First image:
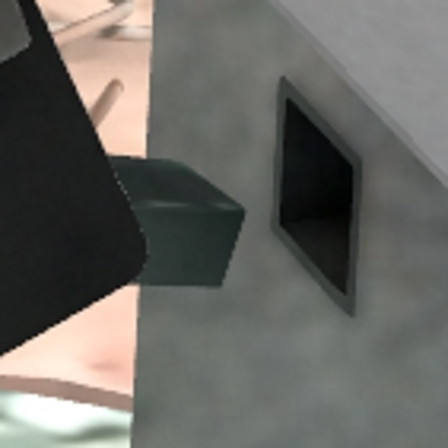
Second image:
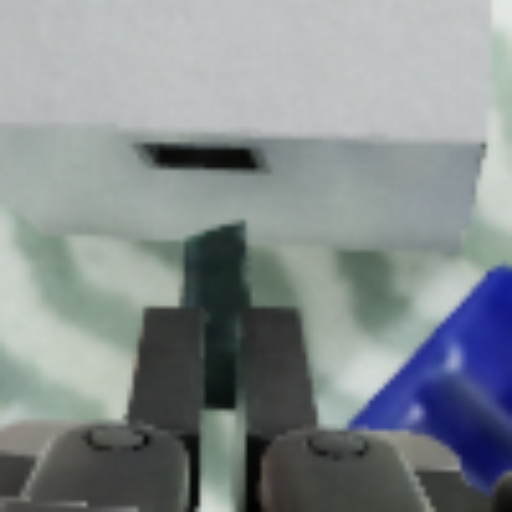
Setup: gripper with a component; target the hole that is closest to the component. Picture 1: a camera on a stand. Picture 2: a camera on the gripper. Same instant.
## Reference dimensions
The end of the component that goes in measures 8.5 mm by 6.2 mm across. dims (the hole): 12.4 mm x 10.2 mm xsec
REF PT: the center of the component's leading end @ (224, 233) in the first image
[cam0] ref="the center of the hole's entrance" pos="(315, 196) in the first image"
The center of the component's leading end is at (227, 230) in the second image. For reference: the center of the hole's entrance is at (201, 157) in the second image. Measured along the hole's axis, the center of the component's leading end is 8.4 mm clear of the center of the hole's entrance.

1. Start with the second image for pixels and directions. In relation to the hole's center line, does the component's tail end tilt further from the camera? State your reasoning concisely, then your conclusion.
If it were straight, the component would be seen about 79° from end-on
It's seen about 65° from end-on
Its tail end leans 79 - 65 = 14° nearer to the camera, so its leading end points further from the camera
Answer: No
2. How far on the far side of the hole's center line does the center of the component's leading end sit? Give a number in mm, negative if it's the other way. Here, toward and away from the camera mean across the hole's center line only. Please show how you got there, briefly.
The second image: leading end at (227, 230), hole at (201, 157)
The first image: leading end at (224, 233), hole at (315, 196)
Let g be the gap along the axis, d the offset away from the second image's camera, and s the offset to the right in the second image
s ≈ 3.6 mm
In the second image it looks 8.0 mm out along the axis: 0.97 g + 0.24 d = 8.0
In the first image it looks 1.7 mm across the axis (down is positive): 0.81 d + 0.59 s = 1.7
Solving: g = 8.4 mm, d = -0.5 mm
Answer: -0.5
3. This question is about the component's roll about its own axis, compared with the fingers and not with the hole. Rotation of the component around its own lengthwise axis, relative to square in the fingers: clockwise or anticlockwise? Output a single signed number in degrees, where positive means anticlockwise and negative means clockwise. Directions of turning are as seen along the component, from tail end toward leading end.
4
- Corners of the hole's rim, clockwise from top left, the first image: (285, 93), (355, 168), (346, 301), (277, 223)
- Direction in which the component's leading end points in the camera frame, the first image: [0.87, 0.12, 0.47]
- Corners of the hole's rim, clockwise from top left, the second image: (141, 144), (251, 148), (259, 170), (155, 166)
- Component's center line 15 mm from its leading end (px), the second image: (218, 353)
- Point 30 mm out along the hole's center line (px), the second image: (183, 418)
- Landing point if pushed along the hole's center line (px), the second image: (232, 159)
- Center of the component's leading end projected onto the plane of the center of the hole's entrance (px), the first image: (336, 218)
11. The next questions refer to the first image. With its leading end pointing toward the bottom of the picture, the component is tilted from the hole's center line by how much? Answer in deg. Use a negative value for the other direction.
12
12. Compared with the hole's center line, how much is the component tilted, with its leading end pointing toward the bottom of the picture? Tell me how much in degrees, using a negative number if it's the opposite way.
12
